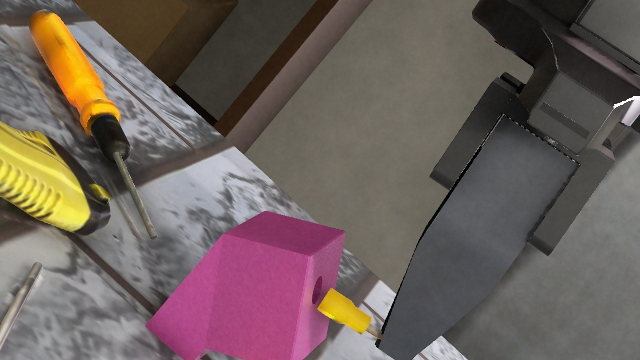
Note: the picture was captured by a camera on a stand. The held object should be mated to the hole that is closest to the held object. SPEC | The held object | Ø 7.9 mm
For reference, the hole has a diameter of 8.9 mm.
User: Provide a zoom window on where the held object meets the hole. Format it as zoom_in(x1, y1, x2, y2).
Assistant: zoom_in(300, 250, 410, 360)
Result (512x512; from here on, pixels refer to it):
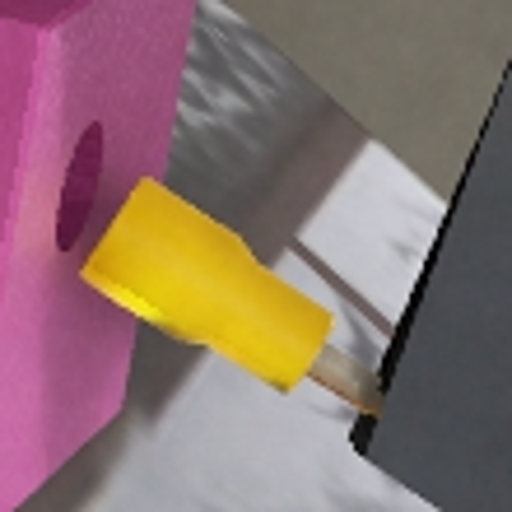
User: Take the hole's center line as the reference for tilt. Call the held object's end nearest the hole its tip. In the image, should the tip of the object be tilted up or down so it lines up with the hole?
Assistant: down
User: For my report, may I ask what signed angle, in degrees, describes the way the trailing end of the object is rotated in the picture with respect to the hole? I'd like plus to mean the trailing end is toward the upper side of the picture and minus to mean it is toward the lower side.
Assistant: -18°
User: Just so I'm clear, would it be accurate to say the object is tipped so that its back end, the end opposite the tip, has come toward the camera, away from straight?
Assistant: No
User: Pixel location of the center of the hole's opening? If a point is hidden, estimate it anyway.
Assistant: (79, 187)
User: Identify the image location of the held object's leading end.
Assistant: (111, 225)
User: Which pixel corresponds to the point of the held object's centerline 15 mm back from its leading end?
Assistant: (302, 350)
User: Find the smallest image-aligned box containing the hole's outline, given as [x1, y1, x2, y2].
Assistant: [55, 121, 103, 252]
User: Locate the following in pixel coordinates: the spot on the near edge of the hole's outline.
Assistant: (63, 182)
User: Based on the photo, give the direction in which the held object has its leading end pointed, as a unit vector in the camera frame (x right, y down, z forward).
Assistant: [-0.84, -0.54, 0.05]
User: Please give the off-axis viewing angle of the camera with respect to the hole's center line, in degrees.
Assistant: 76°
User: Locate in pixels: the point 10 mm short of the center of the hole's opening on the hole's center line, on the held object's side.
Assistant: (223, 225)
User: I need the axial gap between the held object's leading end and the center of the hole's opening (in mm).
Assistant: 2.7 mm
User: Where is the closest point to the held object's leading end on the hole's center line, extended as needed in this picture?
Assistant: (118, 197)
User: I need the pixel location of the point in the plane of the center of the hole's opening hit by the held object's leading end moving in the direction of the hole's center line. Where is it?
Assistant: (72, 214)
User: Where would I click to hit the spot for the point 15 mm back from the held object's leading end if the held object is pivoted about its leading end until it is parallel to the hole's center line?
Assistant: (327, 283)
